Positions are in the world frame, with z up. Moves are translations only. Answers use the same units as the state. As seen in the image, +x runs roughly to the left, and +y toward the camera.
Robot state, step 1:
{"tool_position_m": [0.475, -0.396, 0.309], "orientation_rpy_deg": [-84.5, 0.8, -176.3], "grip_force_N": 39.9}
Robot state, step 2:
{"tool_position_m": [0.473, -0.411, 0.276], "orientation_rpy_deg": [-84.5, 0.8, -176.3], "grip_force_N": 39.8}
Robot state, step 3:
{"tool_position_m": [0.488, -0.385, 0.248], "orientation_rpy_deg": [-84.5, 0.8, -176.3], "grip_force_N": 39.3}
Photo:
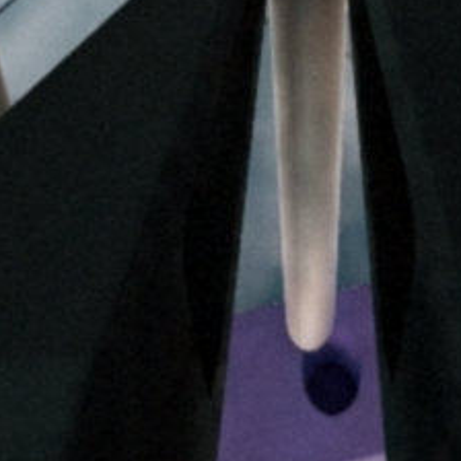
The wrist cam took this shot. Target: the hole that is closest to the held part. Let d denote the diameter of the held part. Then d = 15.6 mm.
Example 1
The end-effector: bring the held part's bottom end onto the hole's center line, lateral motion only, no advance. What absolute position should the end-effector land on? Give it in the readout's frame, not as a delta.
[0.481, -0.383, 0.248]
